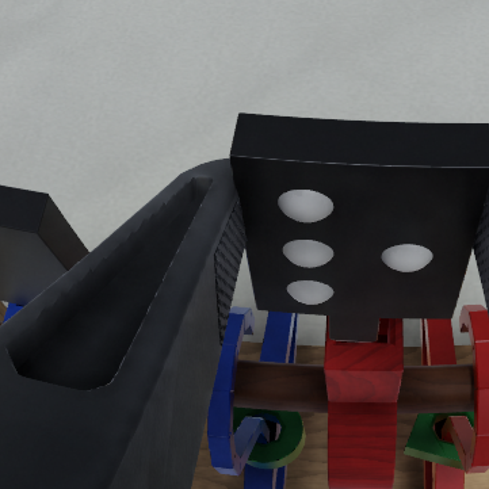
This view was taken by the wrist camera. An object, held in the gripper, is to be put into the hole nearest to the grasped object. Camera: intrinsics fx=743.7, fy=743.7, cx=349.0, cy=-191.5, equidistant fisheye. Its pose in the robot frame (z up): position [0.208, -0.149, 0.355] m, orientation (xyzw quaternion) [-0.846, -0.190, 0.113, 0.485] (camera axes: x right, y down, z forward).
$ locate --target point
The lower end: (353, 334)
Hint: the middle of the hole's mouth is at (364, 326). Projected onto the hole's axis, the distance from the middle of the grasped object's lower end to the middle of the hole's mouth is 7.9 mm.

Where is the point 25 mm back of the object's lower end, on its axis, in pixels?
(356, 270)
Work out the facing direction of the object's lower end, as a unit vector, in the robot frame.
[0.01, -0.07, -1.00]
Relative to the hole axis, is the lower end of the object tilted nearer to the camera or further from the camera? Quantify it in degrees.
4.1 deg nearer
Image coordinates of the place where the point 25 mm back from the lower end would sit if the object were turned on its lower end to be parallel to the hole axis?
(352, 280)
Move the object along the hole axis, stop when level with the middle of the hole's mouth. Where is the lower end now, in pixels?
(353, 347)
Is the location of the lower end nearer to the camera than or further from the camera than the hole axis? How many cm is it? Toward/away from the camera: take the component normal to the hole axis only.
0.4 cm nearer
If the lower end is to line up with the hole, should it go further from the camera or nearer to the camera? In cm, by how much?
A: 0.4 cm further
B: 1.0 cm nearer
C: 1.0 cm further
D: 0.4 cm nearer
A
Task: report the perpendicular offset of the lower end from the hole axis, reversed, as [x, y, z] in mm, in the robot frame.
[-0.1, 4.8, 0.0]
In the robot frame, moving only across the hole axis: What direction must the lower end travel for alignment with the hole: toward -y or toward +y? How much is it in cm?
0.5 cm +y
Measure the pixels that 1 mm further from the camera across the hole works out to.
4.8
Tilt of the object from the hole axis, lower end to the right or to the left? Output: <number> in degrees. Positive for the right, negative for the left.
-1.3
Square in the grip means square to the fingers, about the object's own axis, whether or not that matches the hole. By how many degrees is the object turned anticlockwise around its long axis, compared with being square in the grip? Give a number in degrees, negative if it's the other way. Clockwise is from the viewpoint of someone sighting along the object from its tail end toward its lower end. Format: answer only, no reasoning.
-1.8
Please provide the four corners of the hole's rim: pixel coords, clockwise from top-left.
(337, 309), (392, 309), (392, 343), (336, 342)
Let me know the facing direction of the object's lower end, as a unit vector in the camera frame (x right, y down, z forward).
[-0.01, 0.90, 0.44]
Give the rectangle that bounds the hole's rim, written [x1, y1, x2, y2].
[336, 309, 392, 343]
